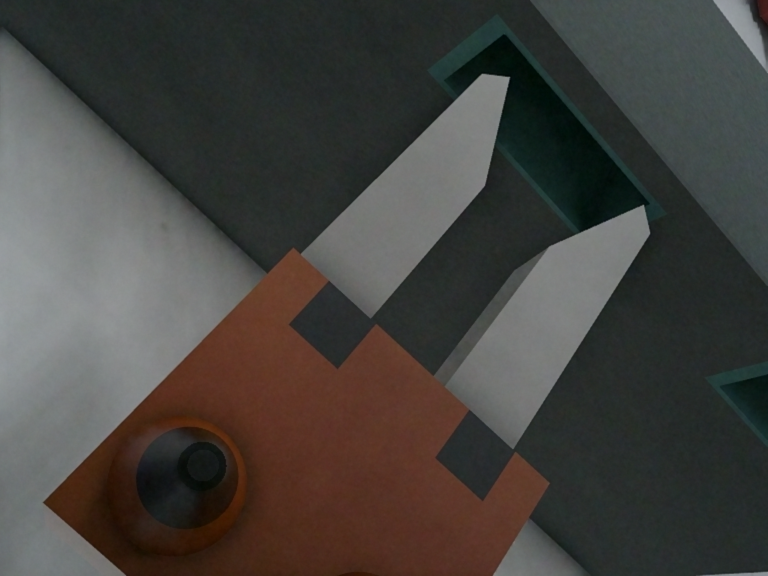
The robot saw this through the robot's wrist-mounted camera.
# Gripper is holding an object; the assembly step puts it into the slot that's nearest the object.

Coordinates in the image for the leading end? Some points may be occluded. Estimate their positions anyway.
(559, 156)
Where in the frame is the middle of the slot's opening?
(546, 141)
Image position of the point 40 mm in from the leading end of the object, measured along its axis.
(293, 486)
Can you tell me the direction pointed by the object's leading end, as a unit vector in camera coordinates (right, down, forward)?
[0.58, -0.66, 0.48]
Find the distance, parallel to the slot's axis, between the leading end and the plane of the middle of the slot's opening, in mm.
11.7 mm
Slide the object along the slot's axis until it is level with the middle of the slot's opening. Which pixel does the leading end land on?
(590, 92)
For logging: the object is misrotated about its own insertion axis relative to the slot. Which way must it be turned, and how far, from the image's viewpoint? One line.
clockwise 11 degrees
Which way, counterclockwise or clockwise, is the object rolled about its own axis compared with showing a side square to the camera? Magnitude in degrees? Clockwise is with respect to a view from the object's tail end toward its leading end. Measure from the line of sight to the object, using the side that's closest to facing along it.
clockwise, 8°
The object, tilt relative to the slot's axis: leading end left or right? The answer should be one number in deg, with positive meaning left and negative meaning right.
-9
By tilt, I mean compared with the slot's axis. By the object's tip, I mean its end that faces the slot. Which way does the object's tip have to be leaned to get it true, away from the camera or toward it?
Away
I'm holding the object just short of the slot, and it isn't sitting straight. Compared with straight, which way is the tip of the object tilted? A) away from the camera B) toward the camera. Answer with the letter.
B
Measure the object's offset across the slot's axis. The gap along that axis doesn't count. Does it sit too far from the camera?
No.
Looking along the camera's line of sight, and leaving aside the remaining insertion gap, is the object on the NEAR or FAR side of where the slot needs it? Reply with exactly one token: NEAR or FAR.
NEAR
